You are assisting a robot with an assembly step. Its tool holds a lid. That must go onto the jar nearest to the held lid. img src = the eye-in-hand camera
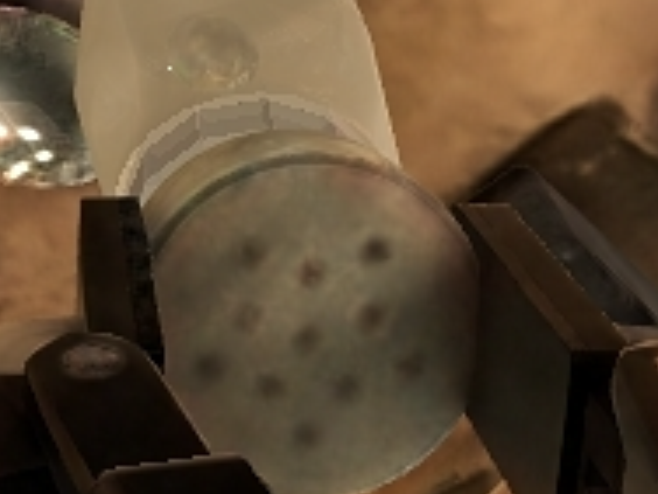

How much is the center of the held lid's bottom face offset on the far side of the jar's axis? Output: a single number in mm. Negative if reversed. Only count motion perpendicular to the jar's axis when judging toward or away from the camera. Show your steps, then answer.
Leading end at (281, 288), jar at (258, 248)
Gap along the axis ≈ 13.4 mm
Pushed straight on, it lands at (271, 229)
Its miss has a component of 16.7 px towards the camera
Scale that way ≈ 6.59 px/mm
Offset = 16.7 / 6.59 = 2.5 mm
Answer: -2.5
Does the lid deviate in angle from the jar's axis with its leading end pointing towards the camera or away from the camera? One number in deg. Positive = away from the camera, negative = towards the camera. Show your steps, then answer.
Leading end at (281, 288)
10 mm back along its center line: (298, 315)
If it were straight, that would be at (290, 338)
The difference has a component of 19.0 px towards the camera
At about 7.33 px/mm, that's 19.0 / 7.33 = 2.6 mm
Its tail end leans asin(2.6 / 10) = 15° that way, so its leading end points away from the camera
Answer: +15
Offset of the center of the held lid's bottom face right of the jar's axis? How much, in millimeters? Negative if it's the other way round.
+2.1
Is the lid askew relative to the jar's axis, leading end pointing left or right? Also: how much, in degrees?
Left, 7°
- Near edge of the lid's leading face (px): (249, 125)
